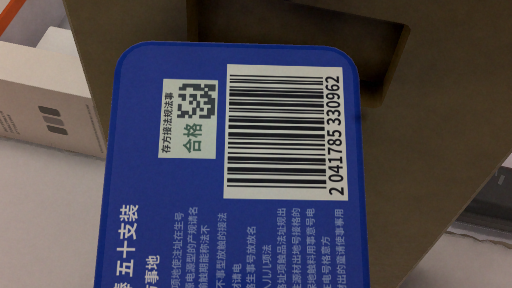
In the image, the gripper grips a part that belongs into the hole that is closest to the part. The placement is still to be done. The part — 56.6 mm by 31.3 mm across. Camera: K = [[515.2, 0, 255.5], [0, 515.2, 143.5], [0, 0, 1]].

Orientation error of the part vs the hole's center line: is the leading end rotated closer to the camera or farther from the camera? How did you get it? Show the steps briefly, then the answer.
If it were straight, the part would be seen about 47° from end-on
It's seen about 65° from end-on
Its back end leans 65 - 47 = 18° farther from the camera, so its leading end points closer to the camera
Final answer: Closer

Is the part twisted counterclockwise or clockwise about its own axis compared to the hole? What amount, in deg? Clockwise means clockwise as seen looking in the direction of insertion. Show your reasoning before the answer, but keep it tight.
Across its leading end, its midline runs from (141, 65) to (332, 70)
Matched to the hole, that would run from (141, 66) to (333, 70)
So it's rolled about 1° clockwise
Final answer: 1° clockwise

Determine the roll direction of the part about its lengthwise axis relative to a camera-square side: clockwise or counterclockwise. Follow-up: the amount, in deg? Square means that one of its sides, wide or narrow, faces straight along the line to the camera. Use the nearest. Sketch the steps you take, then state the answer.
Across its leading end, its midline runs from (141, 65) to (332, 70)
Square to the camera, that would run from (141, 65) to (332, 70)
So it's rolled about 0°
Final answer: 0°

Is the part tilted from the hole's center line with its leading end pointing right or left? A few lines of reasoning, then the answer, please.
Leading end at (238, 68)
50 mm back along its center line: (233, 267)
If it were straight, that would be at (181, 242)
The difference has a component of 57.3 px right
At about 4.64 px/mm, that's 57.3 / 4.64 = 12.3 mm
Its back end leans asin(12.3 / 50) = 14° that way, so its leading end points left
Final answer: Left

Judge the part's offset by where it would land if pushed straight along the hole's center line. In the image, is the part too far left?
Yes

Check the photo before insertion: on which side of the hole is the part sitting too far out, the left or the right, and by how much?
The left, 11.8 mm
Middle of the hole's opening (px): (289, 50)
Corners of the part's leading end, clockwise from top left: (130, 35), (345, 42), (322, 93), (150, 89)
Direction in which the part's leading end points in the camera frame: [0.01, -0.96, 0.29]
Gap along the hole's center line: 10.3 mm
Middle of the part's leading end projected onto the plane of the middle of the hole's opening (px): (246, 41)
